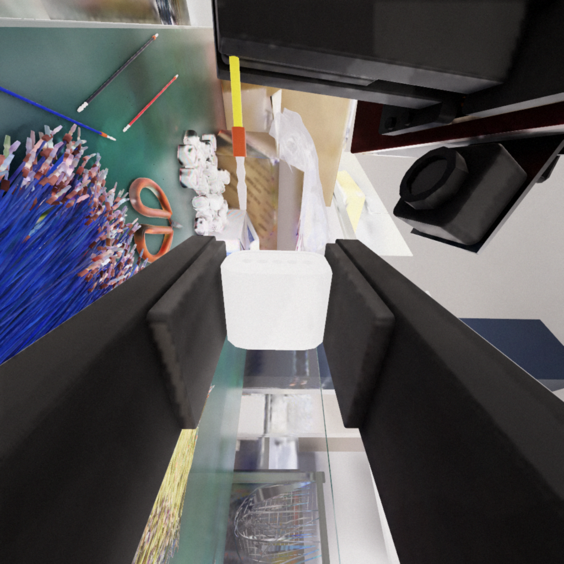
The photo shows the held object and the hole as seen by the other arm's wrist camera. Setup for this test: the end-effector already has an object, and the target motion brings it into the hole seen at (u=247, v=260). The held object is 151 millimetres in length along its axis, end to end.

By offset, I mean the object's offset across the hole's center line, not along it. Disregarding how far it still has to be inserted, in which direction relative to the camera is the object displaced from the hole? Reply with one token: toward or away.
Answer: away

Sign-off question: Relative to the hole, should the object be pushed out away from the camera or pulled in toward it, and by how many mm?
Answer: In toward the camera, 4 mm
